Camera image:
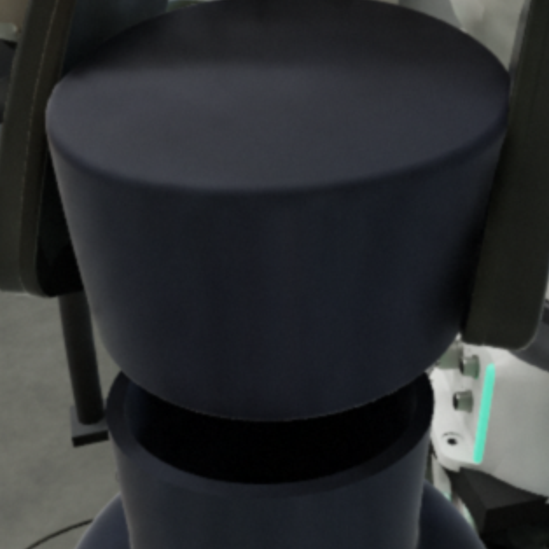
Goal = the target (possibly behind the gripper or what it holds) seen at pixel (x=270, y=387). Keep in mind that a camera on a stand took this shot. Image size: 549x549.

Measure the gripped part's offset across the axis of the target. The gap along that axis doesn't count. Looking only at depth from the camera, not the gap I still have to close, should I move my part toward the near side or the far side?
Toward the near side.

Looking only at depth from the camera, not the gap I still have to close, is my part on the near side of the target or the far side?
It's on the far side.

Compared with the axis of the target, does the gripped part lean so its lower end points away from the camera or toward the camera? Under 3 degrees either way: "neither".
Away

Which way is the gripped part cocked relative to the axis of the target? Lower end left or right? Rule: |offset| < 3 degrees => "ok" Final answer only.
ok
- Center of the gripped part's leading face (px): [281, 276]
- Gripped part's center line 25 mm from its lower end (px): [281, 75]
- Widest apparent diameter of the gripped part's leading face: 376 px
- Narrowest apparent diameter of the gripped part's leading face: 250 px
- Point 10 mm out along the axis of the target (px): [269, 306]
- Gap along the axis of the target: 9.4 mm
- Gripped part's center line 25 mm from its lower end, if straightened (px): [293, 55]
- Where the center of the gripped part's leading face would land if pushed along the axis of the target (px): [280, 347]
